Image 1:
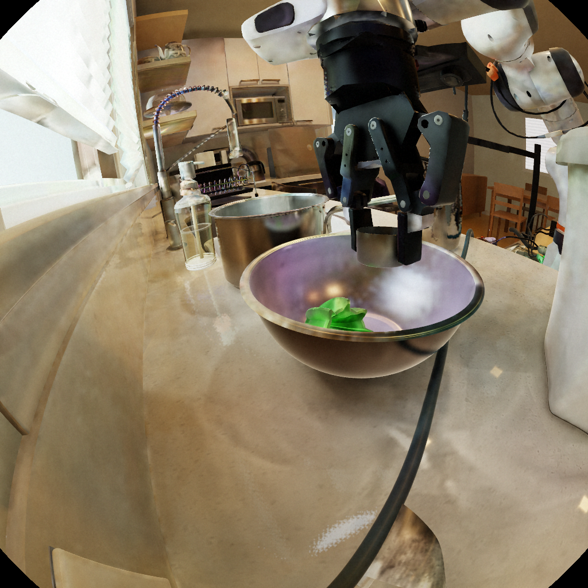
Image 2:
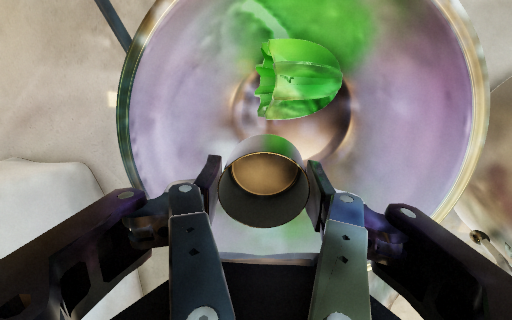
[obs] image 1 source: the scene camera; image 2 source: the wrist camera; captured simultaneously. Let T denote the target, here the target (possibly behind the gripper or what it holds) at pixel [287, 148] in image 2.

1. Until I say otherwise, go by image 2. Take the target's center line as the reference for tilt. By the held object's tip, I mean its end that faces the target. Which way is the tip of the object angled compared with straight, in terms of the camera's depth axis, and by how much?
Toward the camera, 5.0°
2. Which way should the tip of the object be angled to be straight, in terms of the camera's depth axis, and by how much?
Away from the camera, 5.0°
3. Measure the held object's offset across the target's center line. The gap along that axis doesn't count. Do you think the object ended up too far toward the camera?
No
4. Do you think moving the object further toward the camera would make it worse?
No
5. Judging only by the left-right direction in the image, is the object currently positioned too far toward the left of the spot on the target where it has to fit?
Yes
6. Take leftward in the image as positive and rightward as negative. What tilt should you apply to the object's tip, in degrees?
-5.1°
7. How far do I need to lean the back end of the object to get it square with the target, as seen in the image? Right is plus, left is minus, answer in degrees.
-5.1°
